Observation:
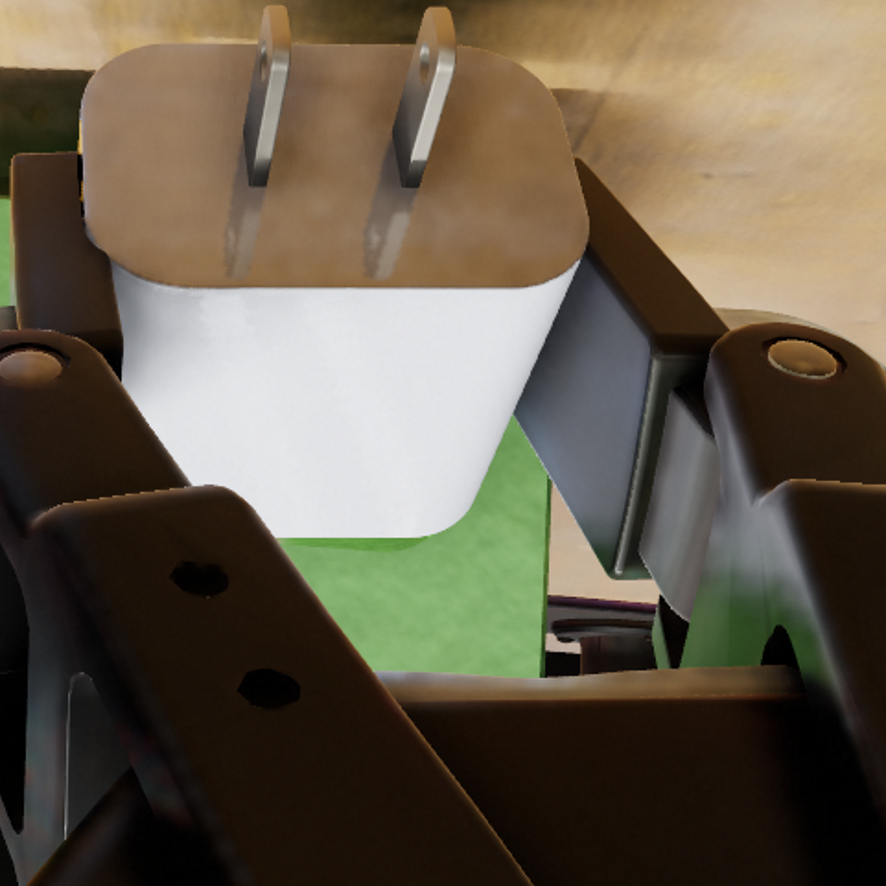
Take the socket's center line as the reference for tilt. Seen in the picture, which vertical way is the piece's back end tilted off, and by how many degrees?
Up, 33°
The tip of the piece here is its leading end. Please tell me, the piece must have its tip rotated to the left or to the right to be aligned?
To the right.
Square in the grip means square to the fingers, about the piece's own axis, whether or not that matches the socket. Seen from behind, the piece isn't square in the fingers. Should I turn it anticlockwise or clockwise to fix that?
anticlockwise
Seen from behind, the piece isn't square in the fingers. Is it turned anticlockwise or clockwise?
clockwise
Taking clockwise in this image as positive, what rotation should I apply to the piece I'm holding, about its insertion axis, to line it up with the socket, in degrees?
+6°
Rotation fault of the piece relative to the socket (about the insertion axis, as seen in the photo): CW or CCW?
CCW
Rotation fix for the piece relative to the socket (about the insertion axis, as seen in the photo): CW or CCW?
CW
